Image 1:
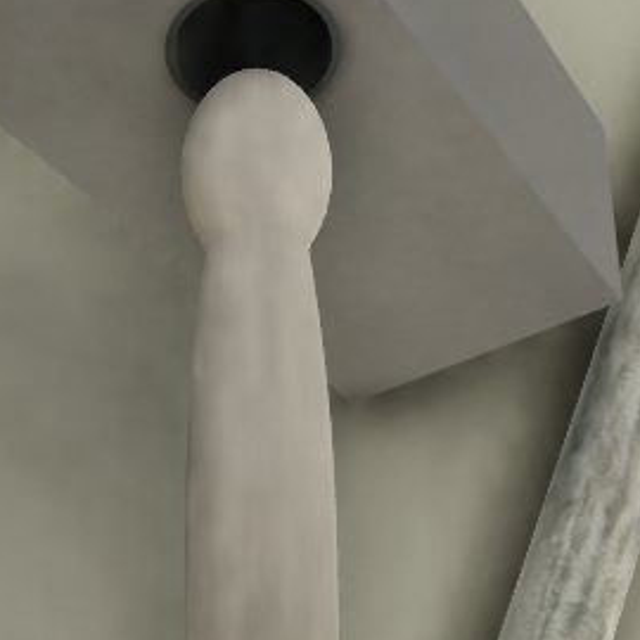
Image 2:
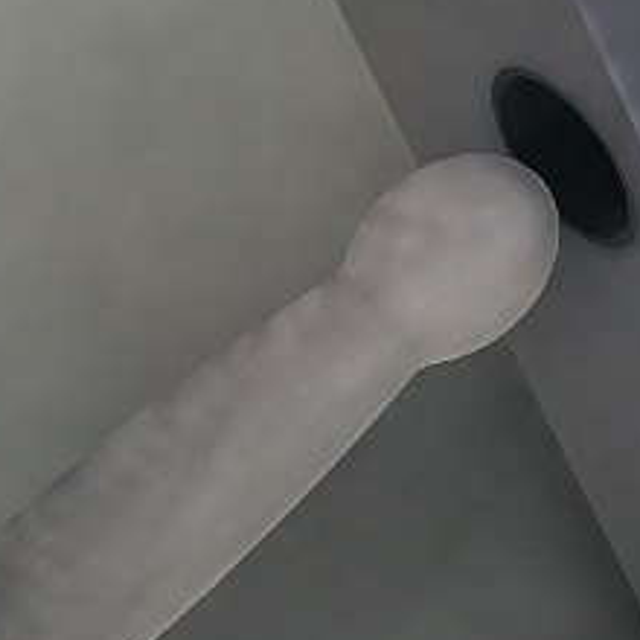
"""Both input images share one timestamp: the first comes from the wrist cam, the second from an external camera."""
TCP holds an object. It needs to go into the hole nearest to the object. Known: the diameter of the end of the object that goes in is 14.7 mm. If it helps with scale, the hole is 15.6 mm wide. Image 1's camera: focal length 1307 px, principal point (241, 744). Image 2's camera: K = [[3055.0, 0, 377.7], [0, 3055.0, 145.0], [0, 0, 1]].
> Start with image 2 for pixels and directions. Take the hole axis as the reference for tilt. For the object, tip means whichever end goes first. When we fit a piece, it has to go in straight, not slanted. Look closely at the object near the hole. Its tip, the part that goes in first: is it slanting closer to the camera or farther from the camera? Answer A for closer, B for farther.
A
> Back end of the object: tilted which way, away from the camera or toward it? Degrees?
Away from the camera, 9°
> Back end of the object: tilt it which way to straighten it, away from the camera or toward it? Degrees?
Toward the camera, 9°
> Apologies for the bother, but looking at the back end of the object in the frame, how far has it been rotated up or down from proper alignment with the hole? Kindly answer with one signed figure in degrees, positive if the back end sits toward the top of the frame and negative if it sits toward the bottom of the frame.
-5°
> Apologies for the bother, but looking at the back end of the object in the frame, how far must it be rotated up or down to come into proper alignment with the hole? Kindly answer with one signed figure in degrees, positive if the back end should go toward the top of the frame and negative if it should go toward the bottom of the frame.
+5°
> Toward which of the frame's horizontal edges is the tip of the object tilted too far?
Toward the top edge
